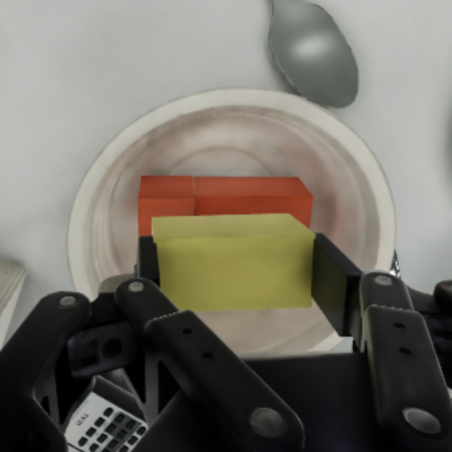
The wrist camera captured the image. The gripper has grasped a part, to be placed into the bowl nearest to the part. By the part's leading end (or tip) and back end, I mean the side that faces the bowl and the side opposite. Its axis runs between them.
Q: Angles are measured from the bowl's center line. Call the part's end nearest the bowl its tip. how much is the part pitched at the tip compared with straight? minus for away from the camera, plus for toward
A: -6°
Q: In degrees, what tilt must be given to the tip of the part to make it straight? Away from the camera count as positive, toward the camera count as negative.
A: -6°
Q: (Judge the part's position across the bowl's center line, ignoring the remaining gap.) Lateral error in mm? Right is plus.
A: -3.8 mm
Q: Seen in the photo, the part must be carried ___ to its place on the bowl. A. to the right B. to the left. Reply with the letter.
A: A
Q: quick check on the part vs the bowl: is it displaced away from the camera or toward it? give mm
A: toward the camera, 12.1 mm
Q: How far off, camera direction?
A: 12.1 mm too close to the camera.
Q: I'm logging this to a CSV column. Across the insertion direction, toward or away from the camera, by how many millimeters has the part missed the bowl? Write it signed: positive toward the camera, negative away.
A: 12.1
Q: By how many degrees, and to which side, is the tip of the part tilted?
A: 5° to the left
